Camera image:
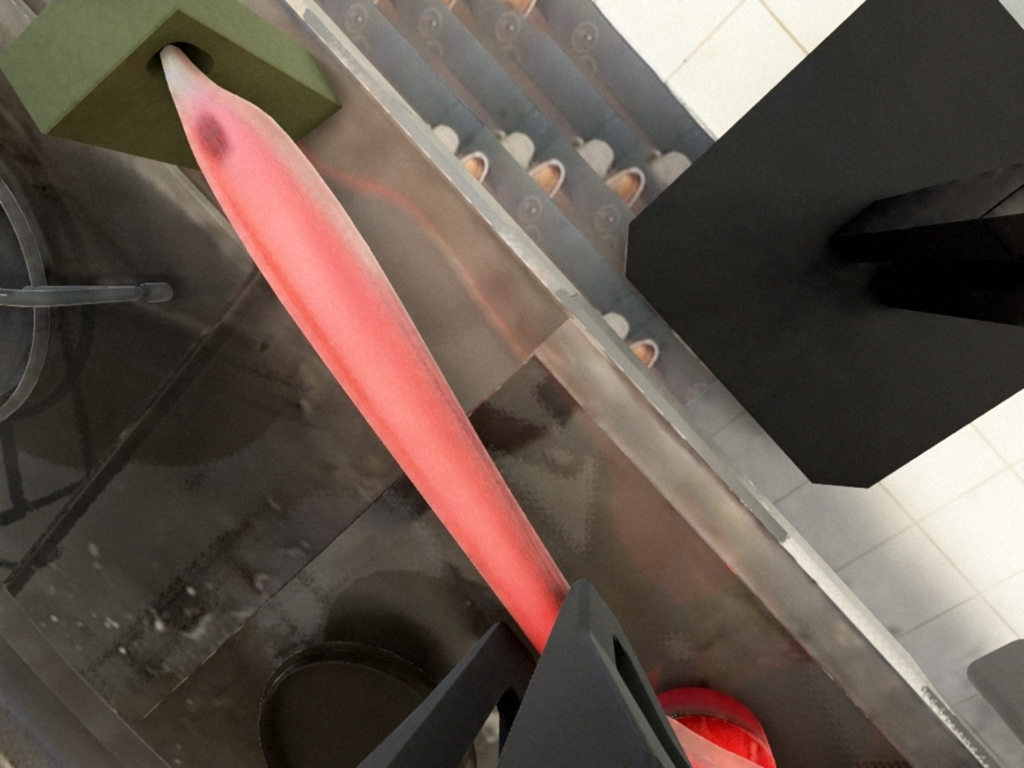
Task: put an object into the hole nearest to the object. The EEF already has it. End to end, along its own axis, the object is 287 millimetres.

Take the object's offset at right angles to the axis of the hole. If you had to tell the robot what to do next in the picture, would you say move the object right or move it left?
I'd say move it right.
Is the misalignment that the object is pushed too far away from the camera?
No
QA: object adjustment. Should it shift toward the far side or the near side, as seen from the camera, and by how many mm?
Far side, 6.5 mm
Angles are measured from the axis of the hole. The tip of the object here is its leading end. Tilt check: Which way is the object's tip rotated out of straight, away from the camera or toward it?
The tip is rotated 3° away from the camera.
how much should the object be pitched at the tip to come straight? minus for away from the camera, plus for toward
+3°
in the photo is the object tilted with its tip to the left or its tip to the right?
left
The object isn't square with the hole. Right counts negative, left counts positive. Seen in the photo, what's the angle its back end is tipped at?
-3°
